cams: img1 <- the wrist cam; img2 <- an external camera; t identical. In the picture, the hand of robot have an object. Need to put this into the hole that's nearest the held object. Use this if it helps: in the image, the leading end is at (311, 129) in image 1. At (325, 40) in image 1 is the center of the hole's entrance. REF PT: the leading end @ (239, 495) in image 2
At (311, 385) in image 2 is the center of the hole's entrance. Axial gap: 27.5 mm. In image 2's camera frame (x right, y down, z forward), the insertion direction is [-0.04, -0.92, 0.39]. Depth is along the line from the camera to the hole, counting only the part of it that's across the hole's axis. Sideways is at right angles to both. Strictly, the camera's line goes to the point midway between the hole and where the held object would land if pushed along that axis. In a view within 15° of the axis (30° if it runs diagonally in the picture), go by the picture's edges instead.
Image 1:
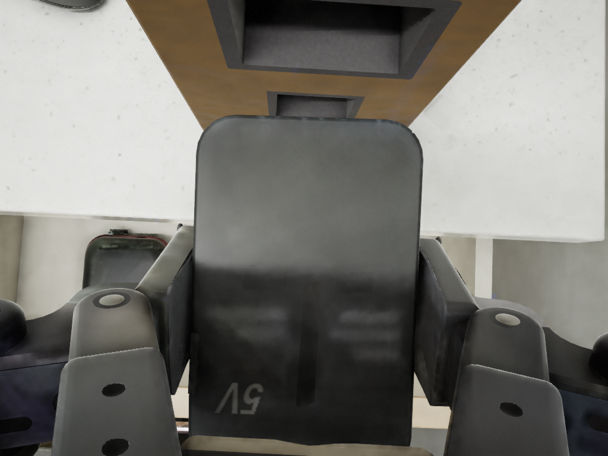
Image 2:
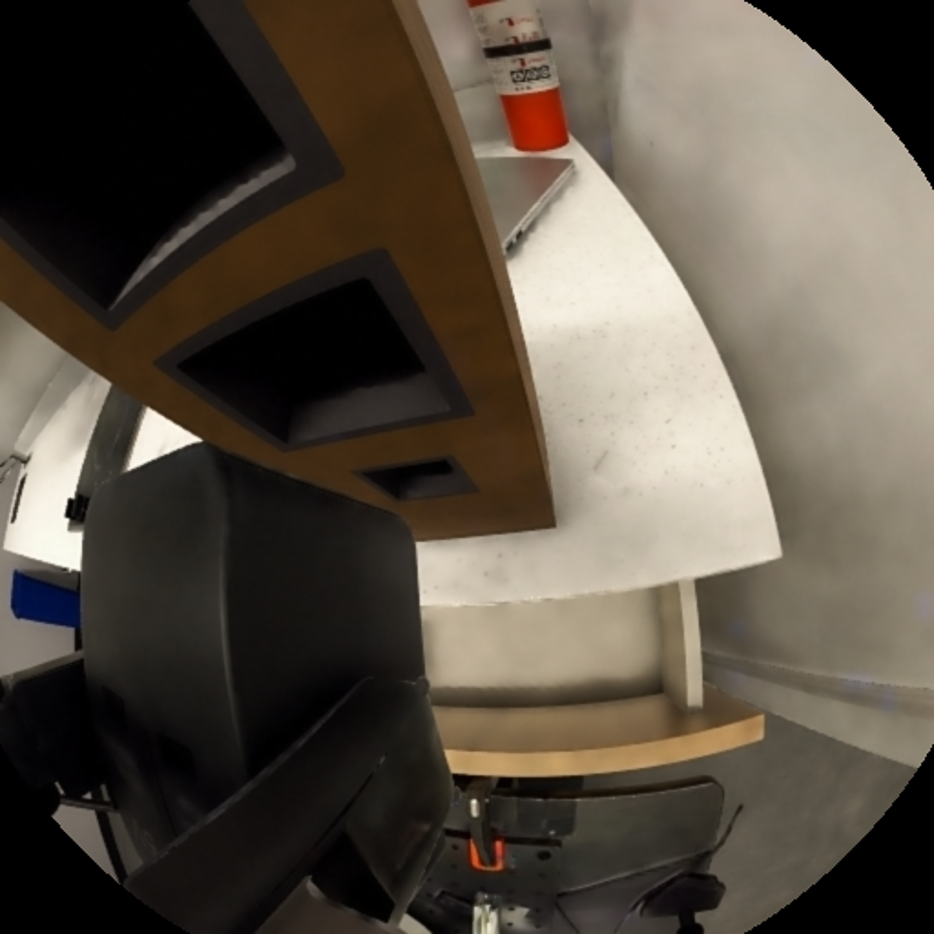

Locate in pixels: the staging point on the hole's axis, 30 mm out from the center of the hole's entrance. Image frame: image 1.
(321, 149)

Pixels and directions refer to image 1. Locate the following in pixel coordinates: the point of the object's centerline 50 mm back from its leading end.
(303, 331)

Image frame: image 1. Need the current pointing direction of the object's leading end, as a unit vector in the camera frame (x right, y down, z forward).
[0.04, -1.00, -0.03]

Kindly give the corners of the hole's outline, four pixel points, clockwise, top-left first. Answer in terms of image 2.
(174, 365), (367, 274), (451, 410), (286, 445)

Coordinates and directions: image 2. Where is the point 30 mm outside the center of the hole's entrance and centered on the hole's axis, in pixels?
(289, 525)

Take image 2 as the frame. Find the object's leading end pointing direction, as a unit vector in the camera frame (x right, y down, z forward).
[-0.08, -0.95, 0.30]

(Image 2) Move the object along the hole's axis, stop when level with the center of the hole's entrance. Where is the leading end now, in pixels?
(270, 362)

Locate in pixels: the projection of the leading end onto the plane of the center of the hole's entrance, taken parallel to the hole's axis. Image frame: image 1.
(316, 21)

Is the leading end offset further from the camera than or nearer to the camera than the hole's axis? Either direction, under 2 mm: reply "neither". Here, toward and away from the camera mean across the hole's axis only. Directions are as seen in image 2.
nearer

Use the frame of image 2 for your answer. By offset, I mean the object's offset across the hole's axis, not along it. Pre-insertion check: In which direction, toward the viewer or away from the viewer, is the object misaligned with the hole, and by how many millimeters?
Toward the viewer, 5 mm

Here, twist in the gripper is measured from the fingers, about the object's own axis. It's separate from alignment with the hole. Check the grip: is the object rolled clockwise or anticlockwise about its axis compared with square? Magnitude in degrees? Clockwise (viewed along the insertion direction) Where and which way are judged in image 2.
0°

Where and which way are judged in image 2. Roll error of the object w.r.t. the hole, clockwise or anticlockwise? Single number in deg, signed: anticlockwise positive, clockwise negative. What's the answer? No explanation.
+1

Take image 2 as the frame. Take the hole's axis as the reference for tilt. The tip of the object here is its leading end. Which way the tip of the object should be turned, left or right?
It should be turned to the right.

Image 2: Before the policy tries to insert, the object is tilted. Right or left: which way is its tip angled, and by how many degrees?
Left, 5 degrees

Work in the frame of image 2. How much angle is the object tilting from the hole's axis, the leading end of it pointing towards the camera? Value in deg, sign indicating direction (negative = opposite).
+4

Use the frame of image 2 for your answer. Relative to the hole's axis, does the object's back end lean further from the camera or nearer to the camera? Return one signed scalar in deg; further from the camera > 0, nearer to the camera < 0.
+4
